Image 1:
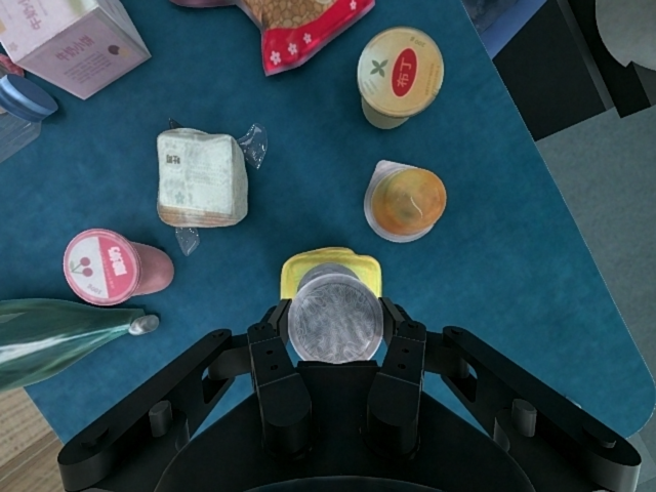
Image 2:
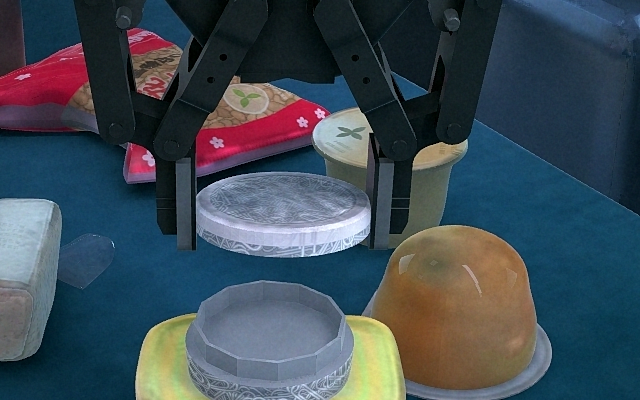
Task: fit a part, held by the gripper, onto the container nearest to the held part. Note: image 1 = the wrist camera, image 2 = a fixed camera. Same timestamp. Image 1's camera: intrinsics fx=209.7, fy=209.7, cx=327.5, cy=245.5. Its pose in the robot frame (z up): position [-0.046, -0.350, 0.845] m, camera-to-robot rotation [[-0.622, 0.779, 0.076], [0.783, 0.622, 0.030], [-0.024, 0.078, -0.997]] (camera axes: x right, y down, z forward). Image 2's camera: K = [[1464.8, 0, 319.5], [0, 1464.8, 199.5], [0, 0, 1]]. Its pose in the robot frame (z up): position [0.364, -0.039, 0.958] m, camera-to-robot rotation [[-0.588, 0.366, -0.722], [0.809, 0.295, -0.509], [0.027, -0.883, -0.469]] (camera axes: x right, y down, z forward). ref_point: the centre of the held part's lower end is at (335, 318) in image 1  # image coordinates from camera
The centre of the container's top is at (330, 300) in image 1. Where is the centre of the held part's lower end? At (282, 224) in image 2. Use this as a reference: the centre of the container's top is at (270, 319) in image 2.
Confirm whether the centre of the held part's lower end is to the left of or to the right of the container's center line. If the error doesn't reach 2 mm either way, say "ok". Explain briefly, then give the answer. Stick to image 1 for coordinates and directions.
Leading end at (335, 318), container at (330, 300)
Gap along the axis ≈ 39.5 mm
Pushed straight on, it lands at (334, 299)
Its miss has a component of 4.6 px right
Scale that way ≈ 1.14 px/mm
Offset = 4.6 / 1.14 = 4.0 mm
Answer: right

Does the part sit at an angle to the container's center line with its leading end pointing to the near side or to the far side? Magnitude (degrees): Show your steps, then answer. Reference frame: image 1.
If it were straight, the part would be seen about 24° from end-on
It's seen about 15° from end-on
Its tail end leans 24 - 15 = 9° to the near side, so its leading end points to the far side
Answer: 9° to the far side
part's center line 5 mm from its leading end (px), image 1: (335, 321)
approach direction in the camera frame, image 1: [0.02, -0.08, 1.00]
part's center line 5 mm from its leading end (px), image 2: (283, 211)
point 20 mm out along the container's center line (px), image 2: (270, 272)
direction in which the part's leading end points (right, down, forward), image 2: [-0.02, 0.94, 0.33]
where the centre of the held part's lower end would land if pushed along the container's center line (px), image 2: (281, 318)
